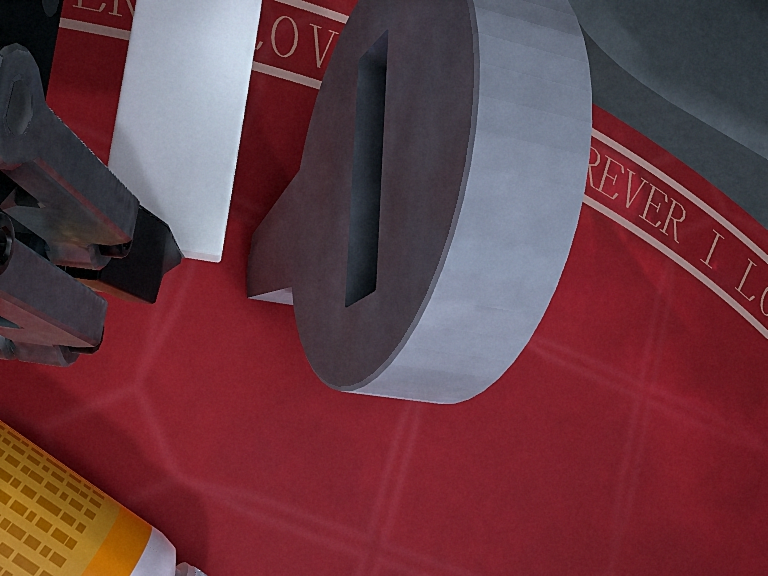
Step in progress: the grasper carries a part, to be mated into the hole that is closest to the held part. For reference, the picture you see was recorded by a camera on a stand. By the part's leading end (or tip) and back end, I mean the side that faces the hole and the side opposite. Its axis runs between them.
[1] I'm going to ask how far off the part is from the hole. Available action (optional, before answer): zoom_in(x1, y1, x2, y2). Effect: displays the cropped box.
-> zoom_in(0, 0, 470, 470)
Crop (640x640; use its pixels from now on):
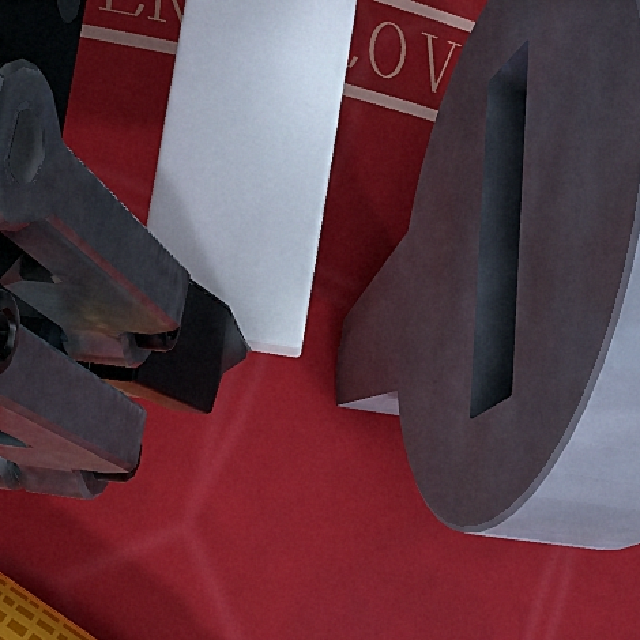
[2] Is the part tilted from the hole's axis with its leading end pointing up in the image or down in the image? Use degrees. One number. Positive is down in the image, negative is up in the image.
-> -2
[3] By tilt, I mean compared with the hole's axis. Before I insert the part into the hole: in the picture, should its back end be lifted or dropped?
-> Lifted
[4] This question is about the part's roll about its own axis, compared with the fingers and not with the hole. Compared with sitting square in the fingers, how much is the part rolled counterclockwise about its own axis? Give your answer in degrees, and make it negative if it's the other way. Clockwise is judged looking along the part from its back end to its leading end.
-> 0
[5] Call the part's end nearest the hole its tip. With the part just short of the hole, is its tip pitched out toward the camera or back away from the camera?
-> Out toward the camera
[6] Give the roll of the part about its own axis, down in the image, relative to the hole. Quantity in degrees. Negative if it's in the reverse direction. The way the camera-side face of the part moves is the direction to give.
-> 11
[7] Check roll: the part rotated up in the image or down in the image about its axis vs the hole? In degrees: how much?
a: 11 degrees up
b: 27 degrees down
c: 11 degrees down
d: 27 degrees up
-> c
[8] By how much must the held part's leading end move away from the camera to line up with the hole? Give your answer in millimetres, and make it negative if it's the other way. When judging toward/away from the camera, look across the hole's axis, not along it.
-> -4
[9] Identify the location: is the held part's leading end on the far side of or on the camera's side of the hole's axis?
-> far side
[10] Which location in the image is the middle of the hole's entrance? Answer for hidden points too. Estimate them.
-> (499, 228)
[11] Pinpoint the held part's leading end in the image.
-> (328, 178)
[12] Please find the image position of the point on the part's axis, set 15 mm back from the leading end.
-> (220, 159)
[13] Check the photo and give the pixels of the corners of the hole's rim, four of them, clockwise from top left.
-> (529, 37), (512, 396), (469, 420), (488, 80)
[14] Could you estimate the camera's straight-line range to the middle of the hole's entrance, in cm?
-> 21.3 cm
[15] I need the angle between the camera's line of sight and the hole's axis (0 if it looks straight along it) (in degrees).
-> 69
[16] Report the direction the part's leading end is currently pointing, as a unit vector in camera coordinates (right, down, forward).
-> [0.98, 0.16, 0.14]
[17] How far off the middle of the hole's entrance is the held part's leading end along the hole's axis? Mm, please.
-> 25 mm
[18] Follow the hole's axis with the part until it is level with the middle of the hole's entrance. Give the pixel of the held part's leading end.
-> (492, 214)
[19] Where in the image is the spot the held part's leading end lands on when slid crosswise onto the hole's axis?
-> (332, 192)
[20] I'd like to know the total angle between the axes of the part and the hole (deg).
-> 15
